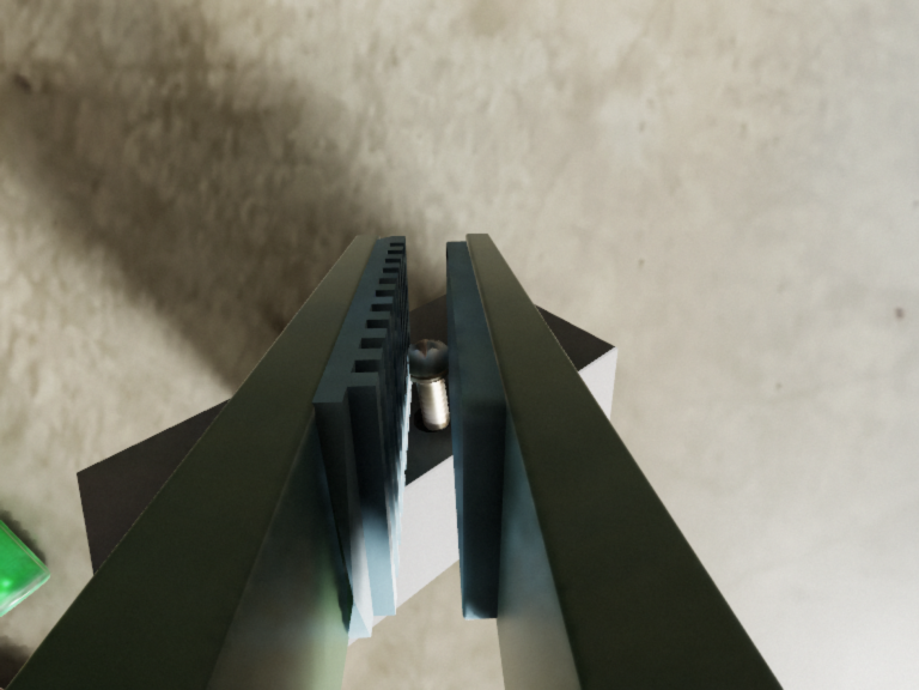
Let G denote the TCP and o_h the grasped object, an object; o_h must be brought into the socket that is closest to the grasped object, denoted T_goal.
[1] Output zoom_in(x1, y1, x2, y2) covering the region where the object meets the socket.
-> zoom_in(360, 340, 520, 500)
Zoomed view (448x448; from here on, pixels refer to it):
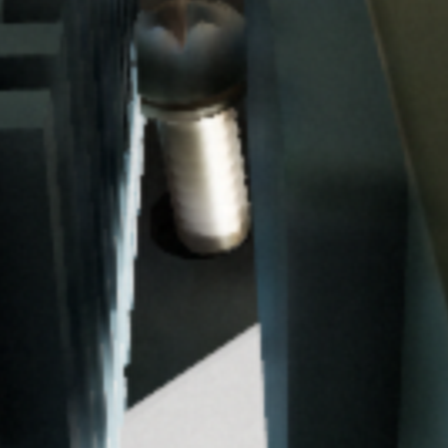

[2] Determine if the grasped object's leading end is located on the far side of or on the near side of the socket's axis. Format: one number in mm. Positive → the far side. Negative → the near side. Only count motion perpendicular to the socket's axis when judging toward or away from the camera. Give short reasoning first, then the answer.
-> Leading end at (214, 230), socket at (204, 217)
Gap along the axis ≈ 0.6 mm
Pushed straight in, it lands at (215, 237)
Its miss has a component of 22.7 px to the near side
Scale that way ≈ 11.4 px/mm
Offset = 22.7 / 11.4 = 2.0 mm
Answer: -2.0

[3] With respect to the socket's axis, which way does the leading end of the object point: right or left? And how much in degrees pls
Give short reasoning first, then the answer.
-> Leading end at (214, 230)
10 mm back along its center line: (194, 106)
If it were straight, that would be at (192, 108)
The difference has a component of 1.8 px right
At about 17.33 px/mm, that's 1.8 / 17.33 = 0.1 mm
Its rear end leans asin(0.1 / 10) = 1° that way, so its leading end points left
Answer: Left, 1°

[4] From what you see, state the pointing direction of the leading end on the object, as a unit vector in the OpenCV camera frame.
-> [0.09, 0.80, 0.59]

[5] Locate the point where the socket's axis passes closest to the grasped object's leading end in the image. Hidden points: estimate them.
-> (202, 209)
